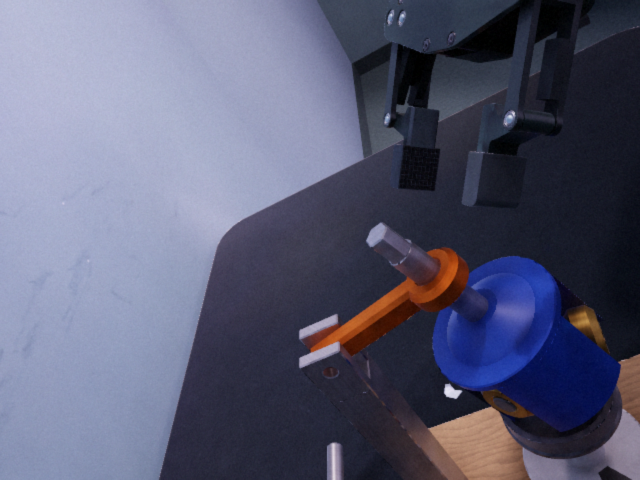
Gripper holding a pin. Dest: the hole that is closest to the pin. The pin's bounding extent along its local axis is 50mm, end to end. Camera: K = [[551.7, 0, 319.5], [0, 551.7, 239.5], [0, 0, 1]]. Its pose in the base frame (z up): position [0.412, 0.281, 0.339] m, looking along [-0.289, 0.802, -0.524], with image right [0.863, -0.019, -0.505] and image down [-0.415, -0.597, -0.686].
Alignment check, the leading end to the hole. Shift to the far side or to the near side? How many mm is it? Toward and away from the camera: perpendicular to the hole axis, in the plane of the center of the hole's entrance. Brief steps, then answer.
Leading end at [334, 445], hole at [330, 372]
Gap along the axis ≈ 35.1 mm
Pushed straight in, it lands at [331, 371]
Its miss has a component of 1.0 px to the near side
Scale that way ≈ 1.53 px/mm
Offset = 1.0 / 1.53 = 0.7 mm
Answer: 0.7 mm to the far side
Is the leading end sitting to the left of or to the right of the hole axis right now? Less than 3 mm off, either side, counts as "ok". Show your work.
Leading end at [334, 445], hole at [330, 372]
Gap along the axis ≈ 35.1 mm
Pushed straight in, it lands at [331, 371]
Its miss has a component of 1.0 px right
Scale that way ≈ 2.33 px/mm
Offset = 1.0 / 2.33 = 0.4 mm
Answer: ok
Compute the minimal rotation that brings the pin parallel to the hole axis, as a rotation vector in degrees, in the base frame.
[-4, 0, 4]
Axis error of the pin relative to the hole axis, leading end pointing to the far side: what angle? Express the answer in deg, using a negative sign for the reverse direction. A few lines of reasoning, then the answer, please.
If it were straight, the pin would be seen about 57° from end-on
It's seen about 62° from end-on
Its back end leans 62 - 57 = 5° to the far side, so its leading end points to the near side
Answer: -5
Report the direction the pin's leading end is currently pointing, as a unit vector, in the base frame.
[0.07, 1.00, 0.07]
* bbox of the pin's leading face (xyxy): [327, 441, 342, 448]
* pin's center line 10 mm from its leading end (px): [335, 471]
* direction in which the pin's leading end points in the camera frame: [0.01, -0.67, 0.74]
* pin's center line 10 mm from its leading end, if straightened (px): [336, 469]
